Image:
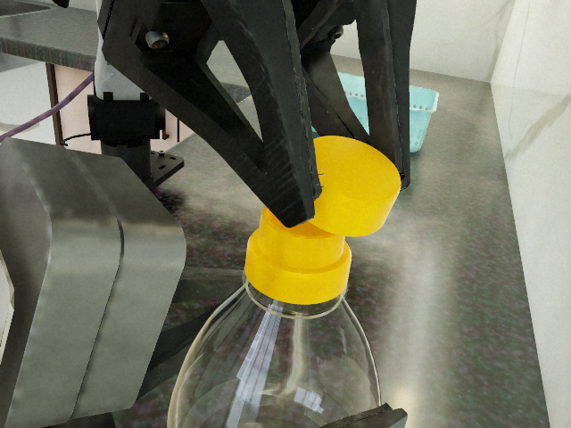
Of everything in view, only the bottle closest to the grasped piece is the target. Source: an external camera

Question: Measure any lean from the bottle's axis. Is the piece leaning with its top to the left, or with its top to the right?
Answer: Top to the right

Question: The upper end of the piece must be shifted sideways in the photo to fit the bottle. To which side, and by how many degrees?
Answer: Left, 9°

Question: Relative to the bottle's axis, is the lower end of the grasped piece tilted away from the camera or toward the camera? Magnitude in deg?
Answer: 11° away

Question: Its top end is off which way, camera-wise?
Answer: Toward the camera.
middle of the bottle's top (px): (304, 214)
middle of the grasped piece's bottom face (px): (337, 200)
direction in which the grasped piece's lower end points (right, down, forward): [-0.24, 0.72, 0.65]
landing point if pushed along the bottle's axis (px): (334, 216)
